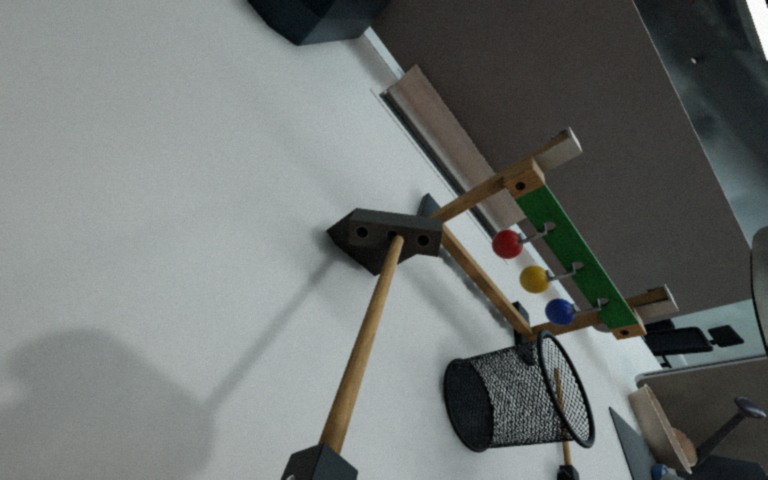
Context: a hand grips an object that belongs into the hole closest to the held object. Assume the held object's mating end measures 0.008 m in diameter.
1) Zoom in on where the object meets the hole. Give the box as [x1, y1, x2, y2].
[350, 190, 450, 290]
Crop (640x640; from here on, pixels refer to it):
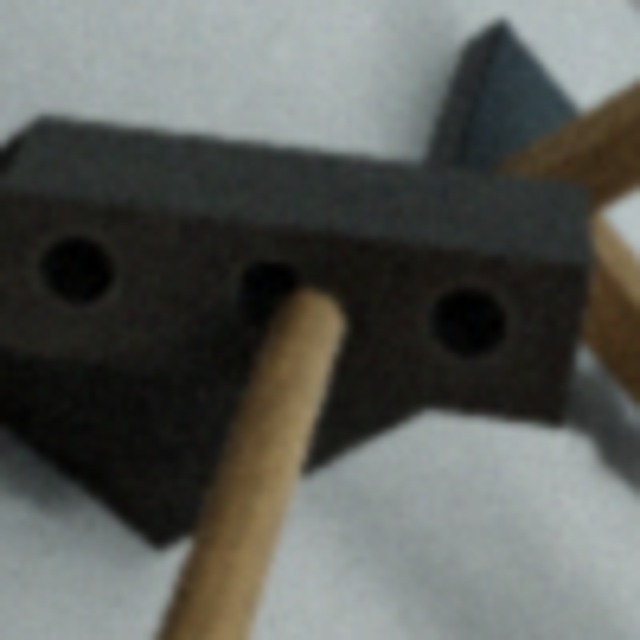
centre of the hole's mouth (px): (270, 296)
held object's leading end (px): (310, 316)
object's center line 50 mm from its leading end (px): (230, 557)
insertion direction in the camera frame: [0.14, -0.42, 0.90]
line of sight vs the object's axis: 28.6°
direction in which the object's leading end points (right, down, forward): [0.19, -0.46, 0.87]
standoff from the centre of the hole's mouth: 3.6 mm
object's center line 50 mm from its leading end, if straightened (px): (259, 537)
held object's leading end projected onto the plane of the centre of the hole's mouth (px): (312, 303)
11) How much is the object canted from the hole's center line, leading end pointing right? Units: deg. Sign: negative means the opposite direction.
2.5
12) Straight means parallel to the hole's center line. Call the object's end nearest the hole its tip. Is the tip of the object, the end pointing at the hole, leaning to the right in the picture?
Yes
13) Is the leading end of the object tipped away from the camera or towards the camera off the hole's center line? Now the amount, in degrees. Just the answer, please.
towards, 3.4°
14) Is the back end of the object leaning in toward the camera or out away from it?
away
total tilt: 4.2°
